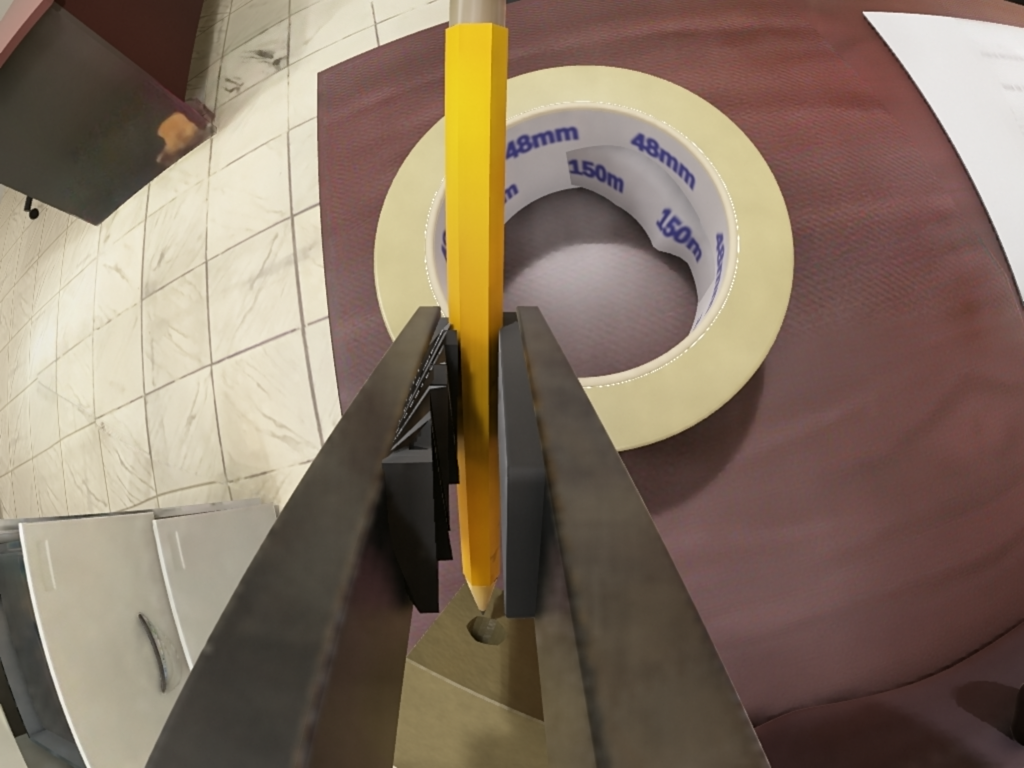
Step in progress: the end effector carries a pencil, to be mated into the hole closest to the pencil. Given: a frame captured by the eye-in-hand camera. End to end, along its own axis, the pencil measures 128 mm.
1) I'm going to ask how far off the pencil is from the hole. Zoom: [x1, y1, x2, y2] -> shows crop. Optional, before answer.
[390, 510, 560, 680]
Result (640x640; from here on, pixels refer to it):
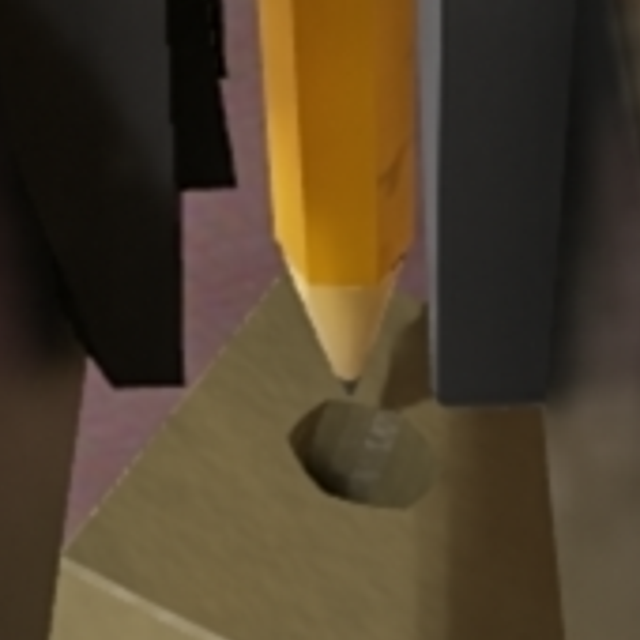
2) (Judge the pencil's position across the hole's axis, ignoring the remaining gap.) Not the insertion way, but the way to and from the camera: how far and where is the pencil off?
0.7 mm too close to the camera
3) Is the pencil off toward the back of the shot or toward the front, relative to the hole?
Toward the front
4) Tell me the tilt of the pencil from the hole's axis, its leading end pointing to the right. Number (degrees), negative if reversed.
12
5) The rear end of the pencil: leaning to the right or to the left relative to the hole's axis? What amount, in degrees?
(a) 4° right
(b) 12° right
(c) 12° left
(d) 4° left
c
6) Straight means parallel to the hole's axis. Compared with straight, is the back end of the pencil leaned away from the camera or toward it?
Toward the camera
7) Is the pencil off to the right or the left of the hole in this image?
The left
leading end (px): x=350, y=392
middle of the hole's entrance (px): x=365, y=453
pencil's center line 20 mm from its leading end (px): x=343, y=207
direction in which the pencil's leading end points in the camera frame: [-0.02, 0.86, 0.51]
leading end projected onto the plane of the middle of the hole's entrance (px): x=328, y=448
